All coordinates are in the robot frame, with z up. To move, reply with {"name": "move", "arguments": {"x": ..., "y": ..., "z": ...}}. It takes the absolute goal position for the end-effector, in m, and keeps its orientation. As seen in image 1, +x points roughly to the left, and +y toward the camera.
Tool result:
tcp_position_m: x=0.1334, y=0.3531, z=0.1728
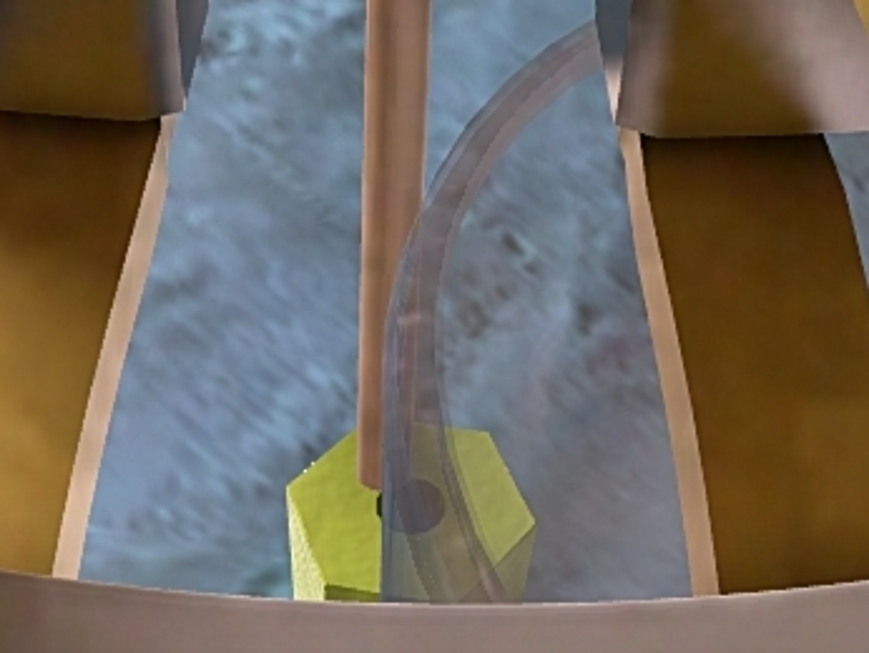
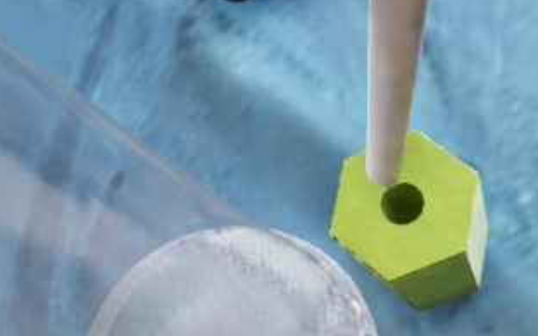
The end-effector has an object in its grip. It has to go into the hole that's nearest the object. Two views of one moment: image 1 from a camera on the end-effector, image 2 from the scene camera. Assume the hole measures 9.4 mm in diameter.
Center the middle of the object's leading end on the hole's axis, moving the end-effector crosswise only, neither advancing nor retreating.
{"name": "move", "arguments": {"x": 0.1296, "y": 0.3513, "z": 0.1728}}
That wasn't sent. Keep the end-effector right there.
{"name": "move", "arguments": {"x": 0.1334, "y": 0.3531, "z": 0.1728}}
